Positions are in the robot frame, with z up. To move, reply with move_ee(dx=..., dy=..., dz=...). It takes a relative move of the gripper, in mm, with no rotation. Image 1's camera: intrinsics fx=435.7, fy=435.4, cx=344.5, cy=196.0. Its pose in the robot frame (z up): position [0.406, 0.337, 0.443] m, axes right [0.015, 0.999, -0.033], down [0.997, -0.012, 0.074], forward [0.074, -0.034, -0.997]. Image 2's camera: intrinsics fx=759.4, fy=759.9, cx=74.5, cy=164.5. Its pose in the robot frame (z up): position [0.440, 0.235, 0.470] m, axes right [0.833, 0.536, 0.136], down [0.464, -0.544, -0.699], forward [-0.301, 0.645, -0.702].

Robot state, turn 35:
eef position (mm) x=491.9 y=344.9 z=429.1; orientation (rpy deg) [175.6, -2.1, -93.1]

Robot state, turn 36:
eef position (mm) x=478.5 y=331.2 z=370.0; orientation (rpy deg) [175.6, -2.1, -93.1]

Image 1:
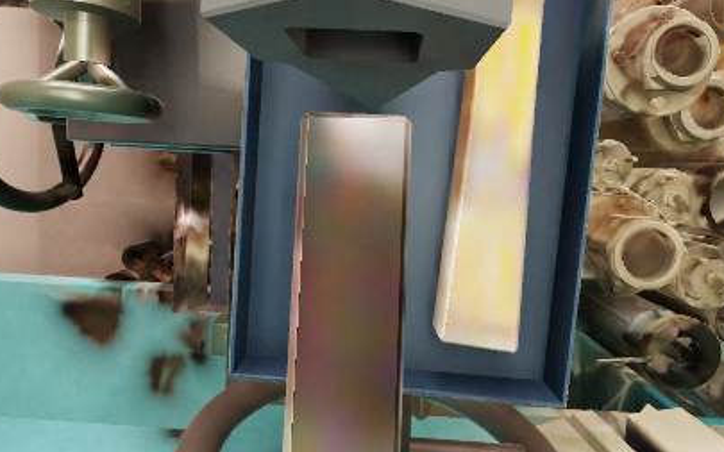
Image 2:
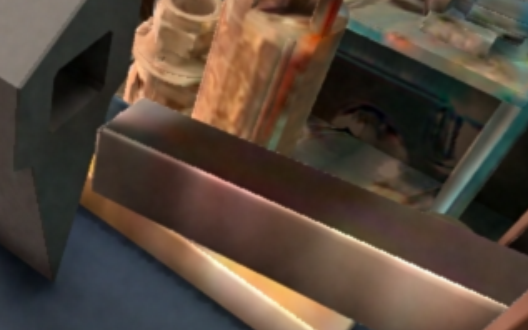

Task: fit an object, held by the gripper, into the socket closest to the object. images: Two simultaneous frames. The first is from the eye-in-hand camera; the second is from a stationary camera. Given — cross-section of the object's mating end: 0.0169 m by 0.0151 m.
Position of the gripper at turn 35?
x=491.9 y=344.9 z=429.1
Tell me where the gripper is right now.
x=478.5 y=331.2 z=370.0
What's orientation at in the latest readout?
[175.6, -2.1, -93.1]
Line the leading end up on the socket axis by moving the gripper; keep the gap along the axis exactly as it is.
move_ee(dx=0.0, dy=0.0, dz=9.1)
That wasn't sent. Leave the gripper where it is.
move_ee(dx=0.0, dy=0.0, dz=0.0)
